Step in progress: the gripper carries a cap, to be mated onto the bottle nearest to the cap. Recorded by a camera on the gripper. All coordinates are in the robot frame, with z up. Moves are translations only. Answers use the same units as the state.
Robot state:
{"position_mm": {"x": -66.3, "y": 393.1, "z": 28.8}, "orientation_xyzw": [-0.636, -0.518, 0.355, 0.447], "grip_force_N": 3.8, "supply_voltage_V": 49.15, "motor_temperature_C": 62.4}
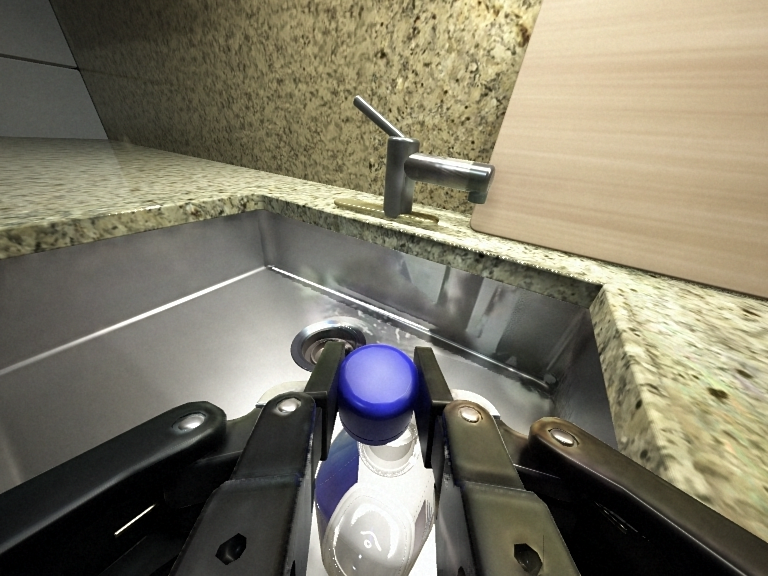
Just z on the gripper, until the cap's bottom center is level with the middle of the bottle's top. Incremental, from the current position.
{"x": 0.0, "y": 0.0, "z": -11.9}
